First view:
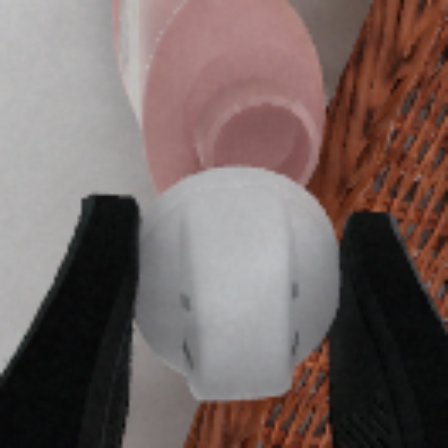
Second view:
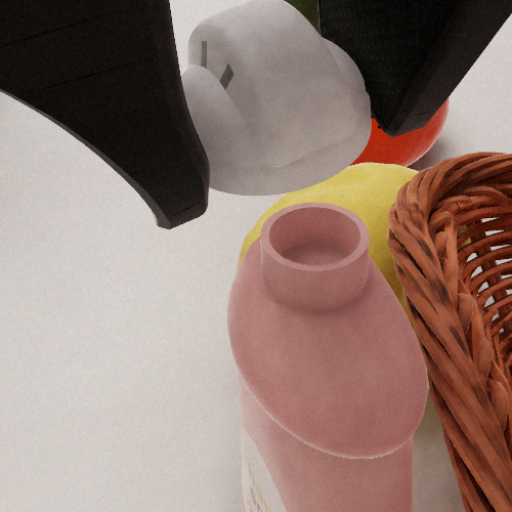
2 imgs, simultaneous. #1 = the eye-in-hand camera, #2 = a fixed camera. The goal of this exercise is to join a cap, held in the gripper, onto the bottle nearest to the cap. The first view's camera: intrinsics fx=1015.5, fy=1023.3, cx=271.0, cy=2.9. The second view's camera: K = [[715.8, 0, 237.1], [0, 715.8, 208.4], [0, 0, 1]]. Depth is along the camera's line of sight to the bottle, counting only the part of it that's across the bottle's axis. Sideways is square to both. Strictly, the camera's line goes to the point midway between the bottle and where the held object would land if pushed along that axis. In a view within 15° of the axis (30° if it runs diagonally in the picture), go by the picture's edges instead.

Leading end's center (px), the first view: [233, 261]
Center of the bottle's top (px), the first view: [262, 152]
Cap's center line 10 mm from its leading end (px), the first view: [238, 302]
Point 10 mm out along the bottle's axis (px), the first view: [276, 177]
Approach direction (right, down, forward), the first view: [-0.22, -0.24, 0.95]
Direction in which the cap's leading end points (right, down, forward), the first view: [-0.10, -0.27, 0.96]
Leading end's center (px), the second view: [272, 136]
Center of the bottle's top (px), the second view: [314, 234]
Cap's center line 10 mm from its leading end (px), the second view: [263, 76]
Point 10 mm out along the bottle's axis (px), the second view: [314, 188]
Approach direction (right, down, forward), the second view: [0.06, 0.80, 0.60]
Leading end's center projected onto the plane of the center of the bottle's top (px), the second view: [278, 266]
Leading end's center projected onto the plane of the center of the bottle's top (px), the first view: [204, 183]
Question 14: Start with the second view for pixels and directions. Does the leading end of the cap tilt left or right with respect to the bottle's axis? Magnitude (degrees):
5° right
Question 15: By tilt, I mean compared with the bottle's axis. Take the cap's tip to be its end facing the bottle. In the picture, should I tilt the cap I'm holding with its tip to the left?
Yes
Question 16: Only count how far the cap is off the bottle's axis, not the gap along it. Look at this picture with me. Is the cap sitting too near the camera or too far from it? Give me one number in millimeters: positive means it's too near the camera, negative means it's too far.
+8 mm
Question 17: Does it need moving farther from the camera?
Yes.
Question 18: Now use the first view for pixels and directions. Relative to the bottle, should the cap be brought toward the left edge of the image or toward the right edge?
It should be brought toward the right edge.
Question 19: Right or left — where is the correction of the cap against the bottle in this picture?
Right
